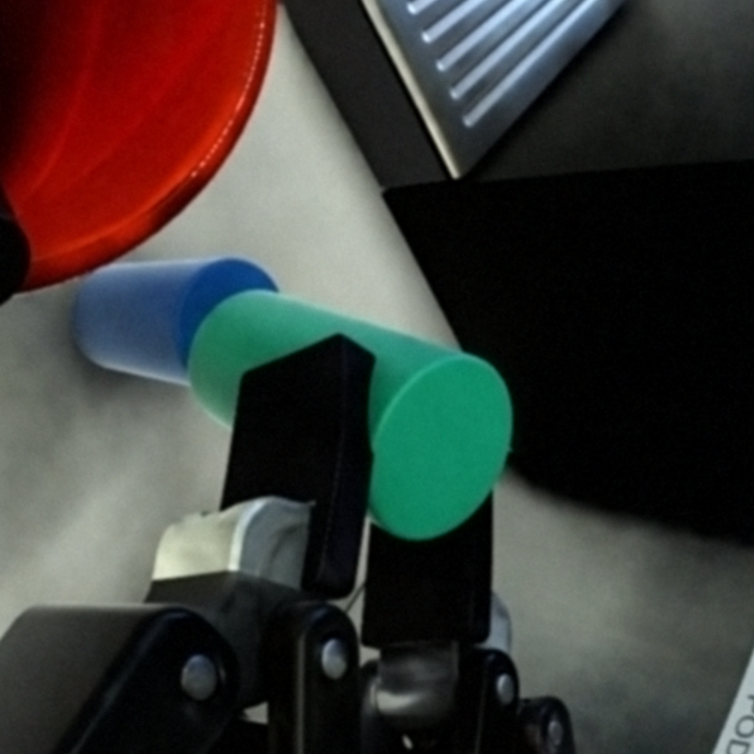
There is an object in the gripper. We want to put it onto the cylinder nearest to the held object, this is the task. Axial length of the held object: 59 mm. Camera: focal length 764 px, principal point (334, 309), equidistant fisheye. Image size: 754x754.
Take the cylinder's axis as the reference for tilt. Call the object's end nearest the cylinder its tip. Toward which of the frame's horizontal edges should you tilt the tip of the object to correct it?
Toward the bottom edge

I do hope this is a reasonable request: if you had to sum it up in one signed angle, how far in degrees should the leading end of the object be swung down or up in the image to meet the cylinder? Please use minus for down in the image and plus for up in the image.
-10°

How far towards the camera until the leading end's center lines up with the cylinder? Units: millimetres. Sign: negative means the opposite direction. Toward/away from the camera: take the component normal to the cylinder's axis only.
-1.4

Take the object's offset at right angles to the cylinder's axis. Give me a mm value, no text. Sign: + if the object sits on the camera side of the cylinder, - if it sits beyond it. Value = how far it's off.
1.4

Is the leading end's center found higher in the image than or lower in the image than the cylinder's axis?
lower

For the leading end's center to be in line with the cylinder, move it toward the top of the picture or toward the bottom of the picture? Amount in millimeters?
up, 6.6 mm

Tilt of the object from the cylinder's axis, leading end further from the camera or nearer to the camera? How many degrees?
further, 5°

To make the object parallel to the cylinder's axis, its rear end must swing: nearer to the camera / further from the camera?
further

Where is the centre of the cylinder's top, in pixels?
(234, 325)

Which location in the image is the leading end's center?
(251, 359)

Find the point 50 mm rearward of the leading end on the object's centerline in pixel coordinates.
(408, 434)

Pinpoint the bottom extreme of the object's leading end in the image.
(238, 426)

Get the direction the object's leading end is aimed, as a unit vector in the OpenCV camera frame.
[-0.57, -0.18, 0.80]

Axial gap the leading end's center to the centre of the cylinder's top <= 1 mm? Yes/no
no

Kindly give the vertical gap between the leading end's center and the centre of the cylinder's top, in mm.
9.5 mm

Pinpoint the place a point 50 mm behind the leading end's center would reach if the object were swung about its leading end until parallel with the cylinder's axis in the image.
(434, 382)

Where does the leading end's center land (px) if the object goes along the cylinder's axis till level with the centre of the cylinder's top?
(226, 355)

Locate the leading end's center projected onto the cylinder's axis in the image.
(260, 327)

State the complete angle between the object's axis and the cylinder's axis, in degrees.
11°
